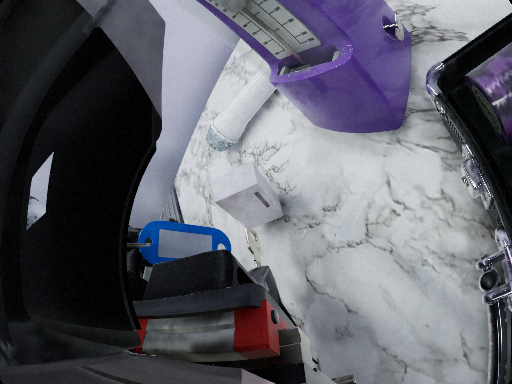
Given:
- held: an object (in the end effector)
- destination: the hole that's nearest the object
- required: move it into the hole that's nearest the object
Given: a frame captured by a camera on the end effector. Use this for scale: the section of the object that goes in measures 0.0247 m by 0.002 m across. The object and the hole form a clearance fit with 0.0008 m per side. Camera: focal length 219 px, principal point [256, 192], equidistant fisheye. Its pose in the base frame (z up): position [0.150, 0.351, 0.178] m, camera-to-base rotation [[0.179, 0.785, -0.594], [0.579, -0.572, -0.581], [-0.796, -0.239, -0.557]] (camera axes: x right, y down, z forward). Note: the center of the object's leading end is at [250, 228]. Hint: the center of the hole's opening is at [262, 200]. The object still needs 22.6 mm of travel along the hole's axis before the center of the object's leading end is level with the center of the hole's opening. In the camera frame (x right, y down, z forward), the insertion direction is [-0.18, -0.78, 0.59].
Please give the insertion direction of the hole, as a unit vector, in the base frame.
[-1.00, 0.00, 0.00]
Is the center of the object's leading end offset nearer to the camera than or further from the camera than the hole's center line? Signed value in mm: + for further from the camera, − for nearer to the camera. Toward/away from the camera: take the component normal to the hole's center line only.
1.1
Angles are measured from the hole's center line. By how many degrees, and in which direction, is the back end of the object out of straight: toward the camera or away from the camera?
4°, away from the camera
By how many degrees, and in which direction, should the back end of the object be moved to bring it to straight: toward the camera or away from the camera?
4°, toward the camera
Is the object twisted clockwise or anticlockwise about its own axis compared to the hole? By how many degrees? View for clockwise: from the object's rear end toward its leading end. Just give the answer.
3° clockwise
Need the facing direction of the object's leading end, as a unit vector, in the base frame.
[-1.00, 0.04, 0.06]
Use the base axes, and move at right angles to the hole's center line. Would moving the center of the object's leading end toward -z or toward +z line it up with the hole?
-z
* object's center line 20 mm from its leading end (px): [256, 253]
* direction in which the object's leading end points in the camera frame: [-0.20, -0.82, 0.53]
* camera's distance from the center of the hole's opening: 17.7 cm
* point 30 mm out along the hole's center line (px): [270, 232]
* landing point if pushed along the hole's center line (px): [246, 204]
